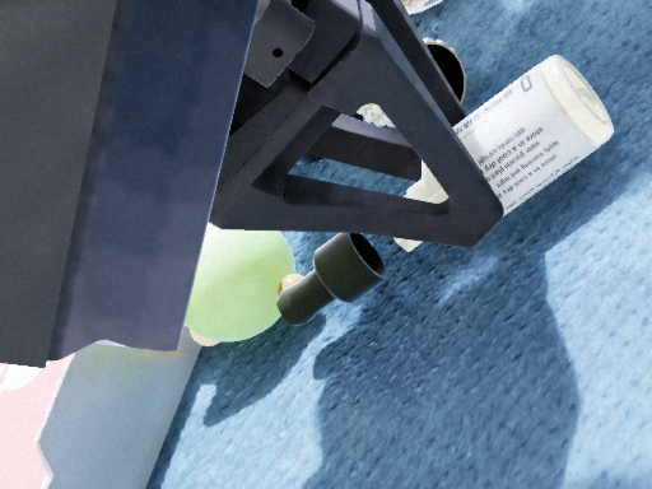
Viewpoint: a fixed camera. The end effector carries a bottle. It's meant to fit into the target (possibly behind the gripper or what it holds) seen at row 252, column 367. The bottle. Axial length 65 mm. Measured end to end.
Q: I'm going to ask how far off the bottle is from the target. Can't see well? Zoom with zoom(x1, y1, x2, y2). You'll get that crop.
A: zoom(290, 100, 550, 360)
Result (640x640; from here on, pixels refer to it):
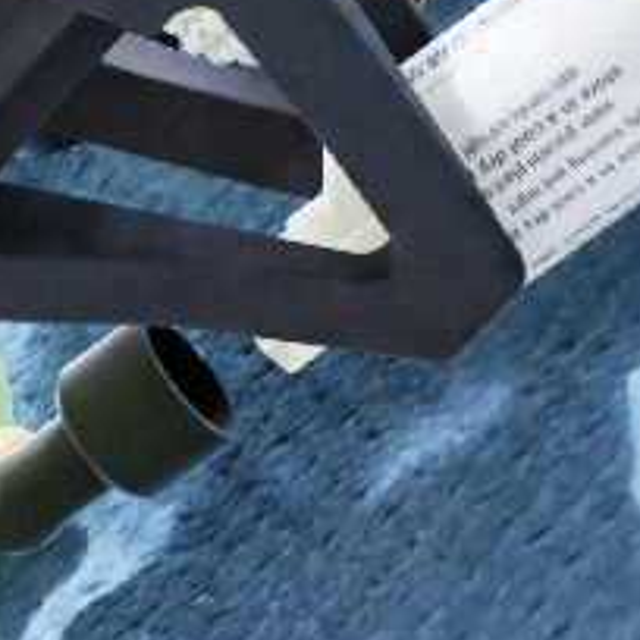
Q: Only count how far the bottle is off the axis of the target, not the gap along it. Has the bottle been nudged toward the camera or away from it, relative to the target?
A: Toward it
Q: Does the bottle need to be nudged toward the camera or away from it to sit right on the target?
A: Away from it
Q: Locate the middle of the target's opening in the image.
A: (190,374)
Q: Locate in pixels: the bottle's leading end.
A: (260,323)
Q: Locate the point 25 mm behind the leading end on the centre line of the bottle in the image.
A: (438,193)
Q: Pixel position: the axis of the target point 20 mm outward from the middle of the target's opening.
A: (328,271)
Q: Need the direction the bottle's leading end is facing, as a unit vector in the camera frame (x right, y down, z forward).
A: [-0.77, 0.57, 0.29]
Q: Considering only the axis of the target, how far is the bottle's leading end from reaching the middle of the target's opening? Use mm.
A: 11.5 mm
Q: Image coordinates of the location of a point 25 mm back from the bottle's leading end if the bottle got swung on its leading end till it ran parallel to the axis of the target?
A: (437,191)
